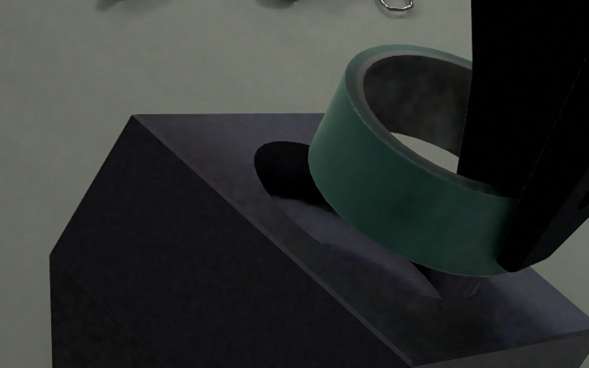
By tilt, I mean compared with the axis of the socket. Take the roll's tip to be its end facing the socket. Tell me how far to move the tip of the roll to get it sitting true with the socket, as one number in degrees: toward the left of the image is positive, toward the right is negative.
5°
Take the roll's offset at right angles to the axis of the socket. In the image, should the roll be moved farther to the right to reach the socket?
No
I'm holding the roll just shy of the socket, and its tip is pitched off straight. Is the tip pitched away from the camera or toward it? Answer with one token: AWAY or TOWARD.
AWAY
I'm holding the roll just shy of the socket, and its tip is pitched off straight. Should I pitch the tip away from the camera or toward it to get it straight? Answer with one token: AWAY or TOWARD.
TOWARD
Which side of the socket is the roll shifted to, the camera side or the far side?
The camera side, 6 mm.
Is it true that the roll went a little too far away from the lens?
No
